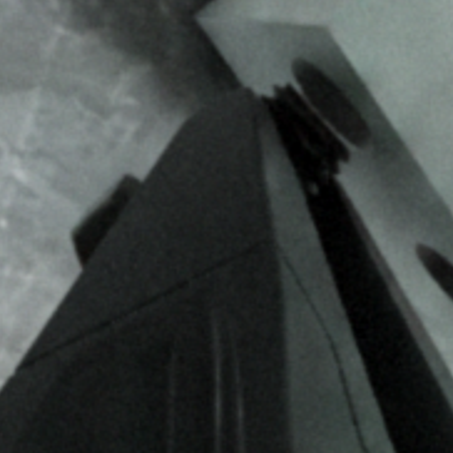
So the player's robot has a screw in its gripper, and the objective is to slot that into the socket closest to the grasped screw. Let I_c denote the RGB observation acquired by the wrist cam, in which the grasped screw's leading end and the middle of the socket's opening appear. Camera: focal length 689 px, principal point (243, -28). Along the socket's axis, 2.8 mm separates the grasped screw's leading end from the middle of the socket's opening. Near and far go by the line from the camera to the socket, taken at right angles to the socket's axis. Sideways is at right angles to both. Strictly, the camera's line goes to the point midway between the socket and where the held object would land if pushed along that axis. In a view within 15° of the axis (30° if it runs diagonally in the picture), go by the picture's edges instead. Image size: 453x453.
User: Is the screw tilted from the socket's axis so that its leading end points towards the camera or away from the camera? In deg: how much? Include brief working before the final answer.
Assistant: If it were straight, the screw would be seen about 76° from end-on
It's seen about 91° from end-on
Its back end leans 91 - 76 = 15° away from the camera, so its leading end points towards the camera
Answer: Towards, 15 deg

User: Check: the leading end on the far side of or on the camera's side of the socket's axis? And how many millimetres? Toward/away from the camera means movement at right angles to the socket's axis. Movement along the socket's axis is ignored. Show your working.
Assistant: Leading end at (320, 117), socket at (330, 104)
Gap along the axis ≈ 2.8 mm
Pushed straight in, it lands at (336, 103)
Its miss has a component of 4.6 px towards the camera
Scale that way ≈ 2.04 px/mm
Offset = 4.6 / 2.04 = 2.3 mm
Answer: Camera's side, 2.3 mm

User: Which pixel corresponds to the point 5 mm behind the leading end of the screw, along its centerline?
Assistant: (292, 142)

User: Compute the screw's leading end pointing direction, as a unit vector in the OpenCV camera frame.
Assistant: [0.75, -0.66, 0.04]
